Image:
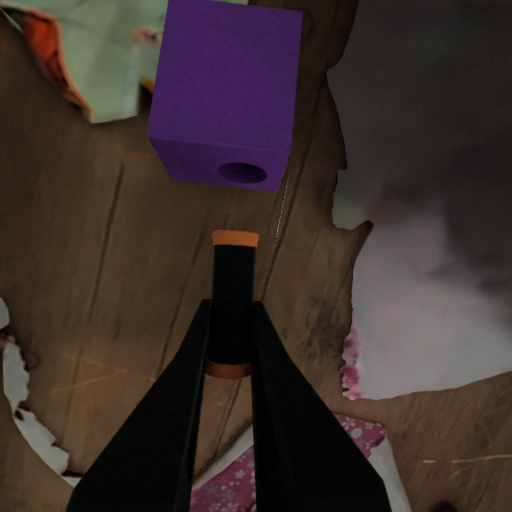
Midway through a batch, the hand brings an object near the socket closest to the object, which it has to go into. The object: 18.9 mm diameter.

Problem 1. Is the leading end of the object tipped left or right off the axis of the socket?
Left
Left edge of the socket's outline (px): [217, 170]

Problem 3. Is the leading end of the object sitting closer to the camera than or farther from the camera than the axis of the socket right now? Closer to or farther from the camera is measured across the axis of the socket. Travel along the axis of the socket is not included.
Farther
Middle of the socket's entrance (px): [242, 173]

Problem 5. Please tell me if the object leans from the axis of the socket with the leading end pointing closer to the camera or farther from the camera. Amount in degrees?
Closer, 6°

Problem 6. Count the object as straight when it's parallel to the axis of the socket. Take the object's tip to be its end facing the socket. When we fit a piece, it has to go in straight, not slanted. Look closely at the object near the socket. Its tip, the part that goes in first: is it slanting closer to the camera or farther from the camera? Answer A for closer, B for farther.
A
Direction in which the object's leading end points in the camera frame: [0.05, -1.00, 0.04]
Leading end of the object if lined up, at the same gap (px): [236, 227]
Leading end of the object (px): [235, 232]
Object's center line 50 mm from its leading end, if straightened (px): [221, 357]
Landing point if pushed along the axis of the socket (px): [241, 182]
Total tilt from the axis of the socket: 7°
